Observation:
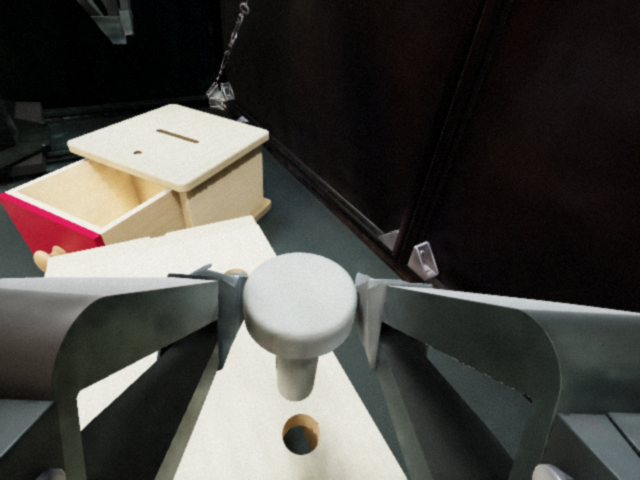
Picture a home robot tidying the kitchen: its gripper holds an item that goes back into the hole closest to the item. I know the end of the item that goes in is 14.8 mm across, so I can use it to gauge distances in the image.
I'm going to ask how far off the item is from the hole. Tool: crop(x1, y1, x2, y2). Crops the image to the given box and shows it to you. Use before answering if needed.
crop(210, 220, 470, 480)
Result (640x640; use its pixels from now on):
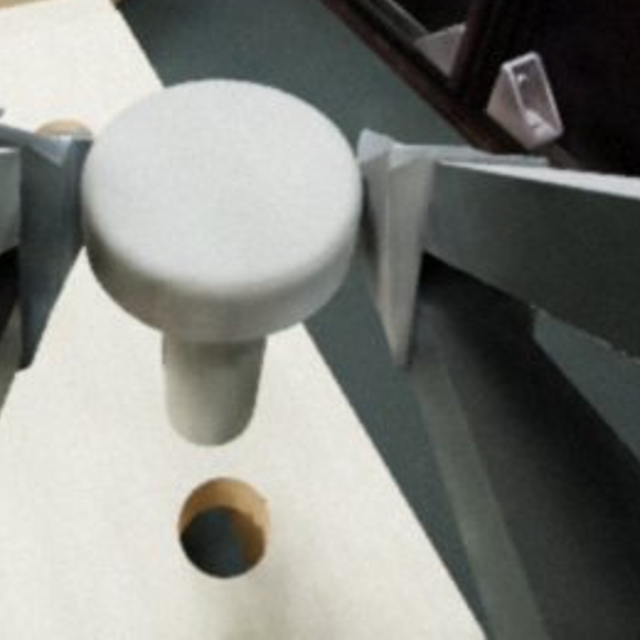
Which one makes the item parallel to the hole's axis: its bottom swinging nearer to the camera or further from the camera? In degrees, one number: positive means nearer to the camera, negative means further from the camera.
-1
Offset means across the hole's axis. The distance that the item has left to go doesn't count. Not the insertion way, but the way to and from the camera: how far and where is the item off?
10.0 mm too far from the camera
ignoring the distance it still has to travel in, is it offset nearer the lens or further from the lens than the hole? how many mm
further from the lens, 10.0 mm
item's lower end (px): [210, 403]
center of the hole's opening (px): [224, 525]
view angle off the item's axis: 28°
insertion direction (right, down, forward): [-0.09, 0.76, 0.64]
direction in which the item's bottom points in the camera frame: [-0.08, 0.77, 0.63]
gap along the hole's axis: 21.0 mm
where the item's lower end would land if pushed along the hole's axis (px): [205, 461]
